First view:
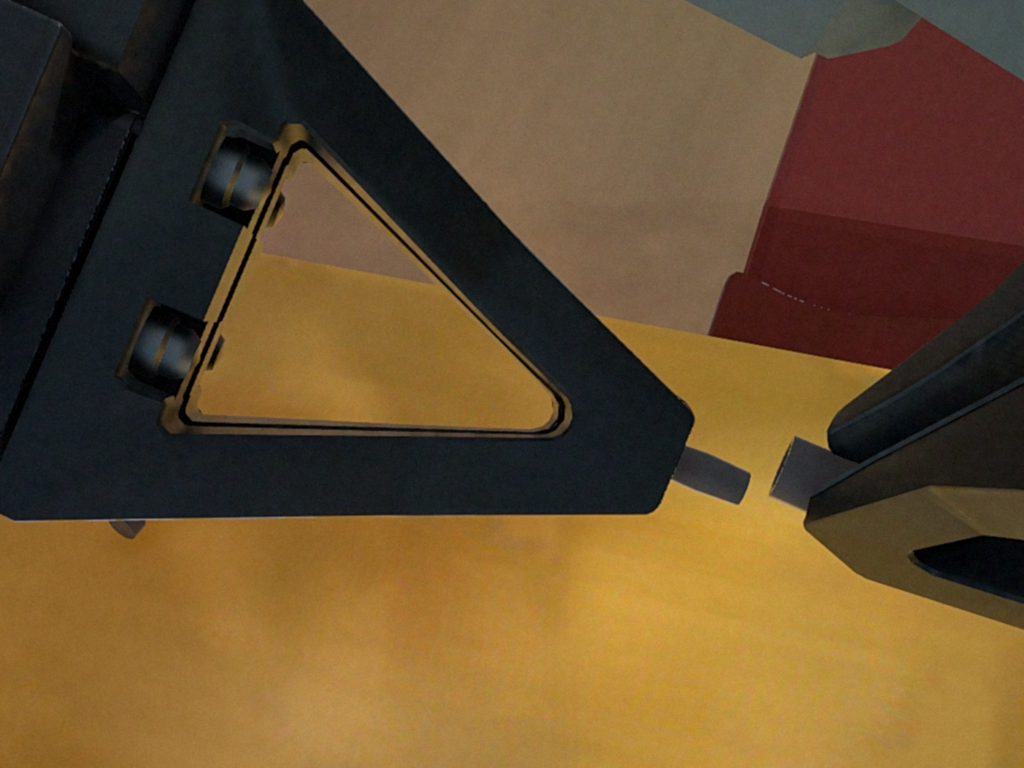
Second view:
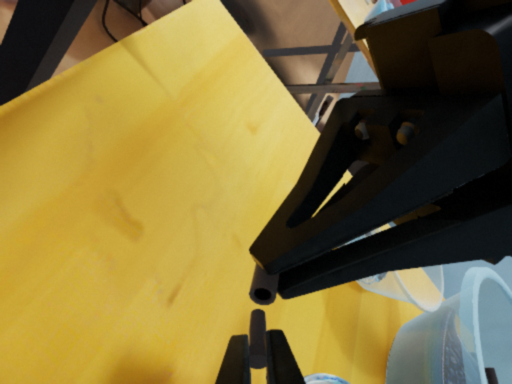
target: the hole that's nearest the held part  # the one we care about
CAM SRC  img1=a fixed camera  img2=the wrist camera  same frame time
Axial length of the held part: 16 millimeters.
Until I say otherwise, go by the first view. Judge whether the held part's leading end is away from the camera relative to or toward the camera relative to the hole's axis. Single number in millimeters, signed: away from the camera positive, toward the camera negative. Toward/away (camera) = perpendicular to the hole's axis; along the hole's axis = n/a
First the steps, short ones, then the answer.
The first view: leading end at (743, 489), hole at (781, 466)
The second view: leading end at (257, 313), hole at (262, 295)
Let g be the gap along the axis, d the offset away from the first view's camera, and s the offset downward in the first view
s ≈ 4.6 mm
In the first view it looks 3.3 mm out along the axis: 1.0 g + 0.05 d = 3.3
In the second view it looks -0.2 mm across the axis (right is positive): -0.99 d + 0.15 s = -0.2
Solving: g = 3.3 mm, d = 0.9 mm
Answer: 0.9

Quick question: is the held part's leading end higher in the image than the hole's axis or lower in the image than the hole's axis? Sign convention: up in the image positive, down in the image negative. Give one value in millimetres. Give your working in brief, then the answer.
Leading end at (743, 489), hole at (781, 466)
Gap along the axis ≈ 3.3 mm
Pushed straight in, it lands at (767, 499)
Its miss has a component of 35.8 px down in the image
Scale that way ≈ 7.79 px/mm
Offset = 35.8 / 7.79 = 4.6 mm
Answer: -4.6

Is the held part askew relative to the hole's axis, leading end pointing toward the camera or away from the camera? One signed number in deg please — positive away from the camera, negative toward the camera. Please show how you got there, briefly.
If it were straight, the held part would be seen about 88° from end-on
It's seen about 79° from end-on
Its back end leans 88 - 79 = 9° toward the camera, so its leading end points away from the camera
Answer: 9
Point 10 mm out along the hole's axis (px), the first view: (709, 435)
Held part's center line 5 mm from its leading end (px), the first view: (707, 474)
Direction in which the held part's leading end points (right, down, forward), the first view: [0.93, 0.37, 0.04]
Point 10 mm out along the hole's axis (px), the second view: (256, 321)
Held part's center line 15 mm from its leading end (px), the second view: (257, 358)
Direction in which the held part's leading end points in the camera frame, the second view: [0.01, -0.52, 0.86]
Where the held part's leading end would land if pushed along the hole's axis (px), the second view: (259, 305)

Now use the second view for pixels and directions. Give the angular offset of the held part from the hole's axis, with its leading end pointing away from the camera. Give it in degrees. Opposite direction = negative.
0
